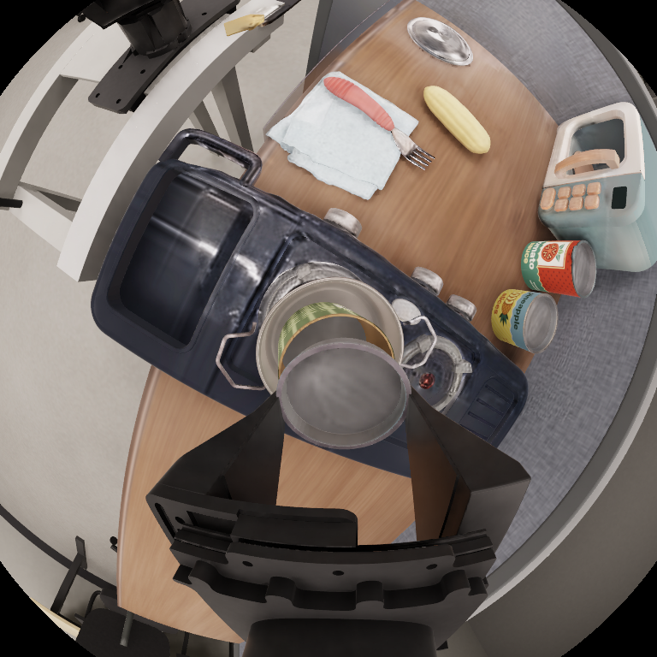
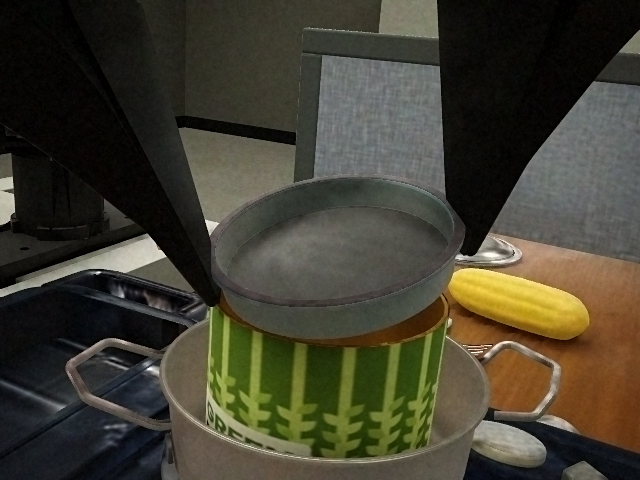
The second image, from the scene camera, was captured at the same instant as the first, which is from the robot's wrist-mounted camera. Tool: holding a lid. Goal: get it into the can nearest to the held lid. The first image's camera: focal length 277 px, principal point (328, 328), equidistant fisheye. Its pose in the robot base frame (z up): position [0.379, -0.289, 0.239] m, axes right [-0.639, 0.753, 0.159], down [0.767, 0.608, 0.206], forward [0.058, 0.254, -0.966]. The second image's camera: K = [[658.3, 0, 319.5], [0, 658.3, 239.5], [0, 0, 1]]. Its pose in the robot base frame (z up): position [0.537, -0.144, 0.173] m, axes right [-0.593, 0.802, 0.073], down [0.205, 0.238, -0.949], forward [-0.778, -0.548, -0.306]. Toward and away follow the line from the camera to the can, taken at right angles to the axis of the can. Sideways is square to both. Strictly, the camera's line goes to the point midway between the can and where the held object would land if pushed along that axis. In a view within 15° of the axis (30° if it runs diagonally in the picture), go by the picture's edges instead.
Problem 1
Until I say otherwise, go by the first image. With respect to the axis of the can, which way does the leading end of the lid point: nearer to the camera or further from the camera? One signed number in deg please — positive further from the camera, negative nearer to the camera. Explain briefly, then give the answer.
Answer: Leading end at (343, 390)
10 mm back along its center line: (343, 403)
If it were straight, that would be at (348, 399)
The difference has a component of 1.5 px further from the camera
At about 1.84 px/mm, that's 1.5 / 1.84 = 0.8 mm
Its rear end leans asin(0.8 / 10) = 5° that way, so its leading end points nearer to the camera
Final answer: -5
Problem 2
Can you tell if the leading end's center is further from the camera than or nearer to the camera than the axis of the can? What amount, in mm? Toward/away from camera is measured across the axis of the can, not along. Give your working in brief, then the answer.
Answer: The first image: leading end at (343, 390), can at (338, 373)
The second image: leading end at (337, 266), can at (330, 292)
Let g be the gap along the axis, d the offset away from the first image's camera, and s the offset to the right in the first image
s ≈ -1.9 mm
In the first image it looks 8.8 mm out along the axis: 0.41 g + 0.91 d + 0.01 s = 8.8
In the second image it looks 6.8 mm out along the axis: 0.93 g - 0.32 d + 0.2 s = 6.8
Solving: g = 9.6 mm, d = 5.4 mm
Final answer: further, 5.4 mm
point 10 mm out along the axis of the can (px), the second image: (333, 257)
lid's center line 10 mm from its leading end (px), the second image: (332, 232)
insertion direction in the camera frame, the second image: [-0.07, 0.95, 0.31]
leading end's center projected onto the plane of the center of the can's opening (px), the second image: (334, 301)
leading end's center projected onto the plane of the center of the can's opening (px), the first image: (339, 383)
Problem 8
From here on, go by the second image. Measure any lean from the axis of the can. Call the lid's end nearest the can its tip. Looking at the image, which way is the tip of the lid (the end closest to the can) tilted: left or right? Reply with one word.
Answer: right
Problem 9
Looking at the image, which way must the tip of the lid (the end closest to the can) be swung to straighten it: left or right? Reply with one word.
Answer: left
